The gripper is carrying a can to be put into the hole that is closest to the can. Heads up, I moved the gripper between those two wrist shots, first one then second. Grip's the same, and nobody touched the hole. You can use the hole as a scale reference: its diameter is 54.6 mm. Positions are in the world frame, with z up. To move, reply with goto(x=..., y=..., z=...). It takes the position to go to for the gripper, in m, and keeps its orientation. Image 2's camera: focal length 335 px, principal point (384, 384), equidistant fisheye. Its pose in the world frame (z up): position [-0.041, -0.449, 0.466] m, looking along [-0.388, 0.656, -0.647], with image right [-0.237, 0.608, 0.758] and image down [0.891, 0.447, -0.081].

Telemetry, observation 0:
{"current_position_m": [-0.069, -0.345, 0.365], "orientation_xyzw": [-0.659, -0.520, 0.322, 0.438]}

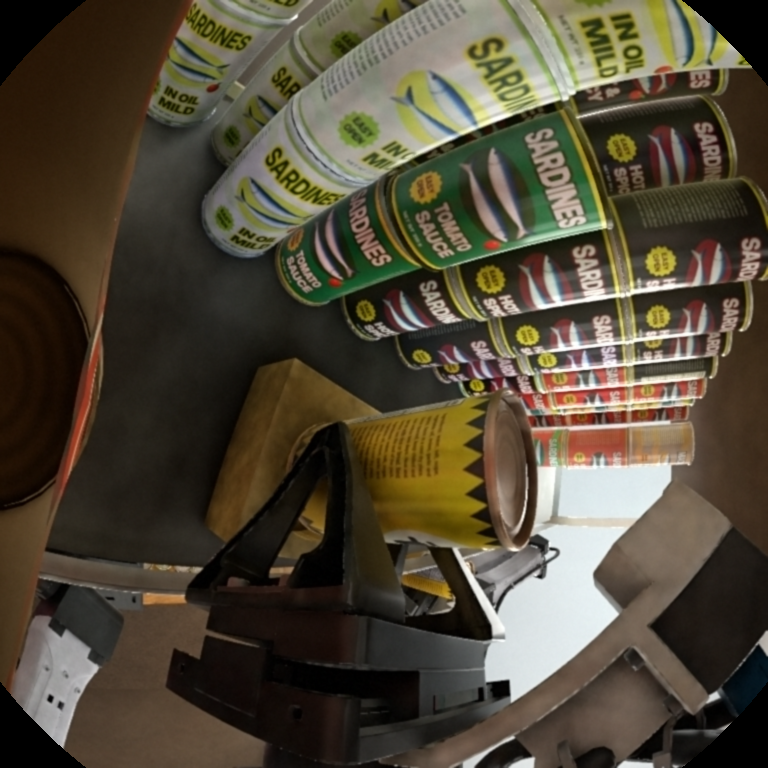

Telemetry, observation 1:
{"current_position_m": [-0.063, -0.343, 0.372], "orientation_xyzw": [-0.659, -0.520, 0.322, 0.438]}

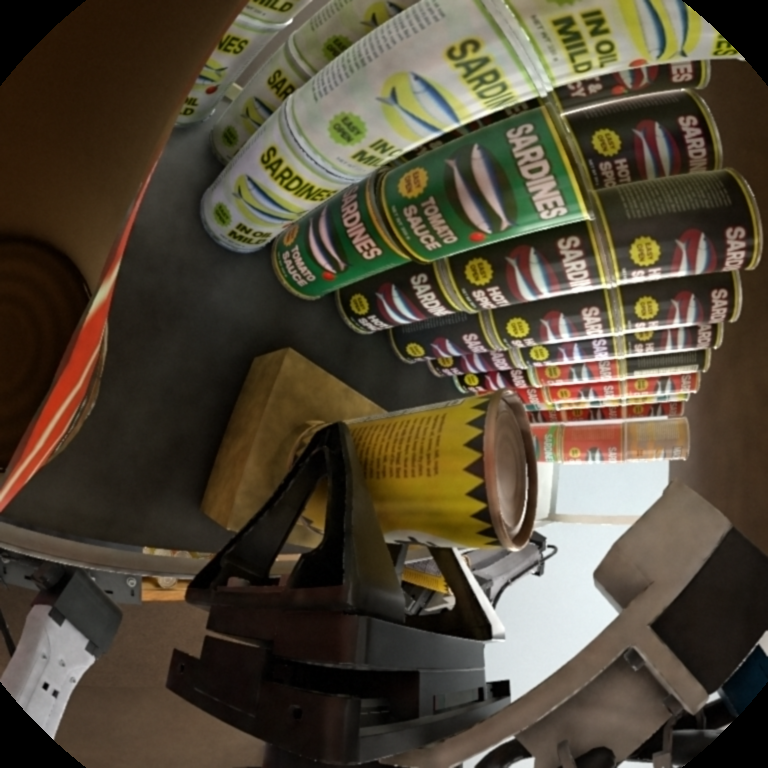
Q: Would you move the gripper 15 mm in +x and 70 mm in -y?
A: goto(x=-0.048, y=-0.413, z=0.372)
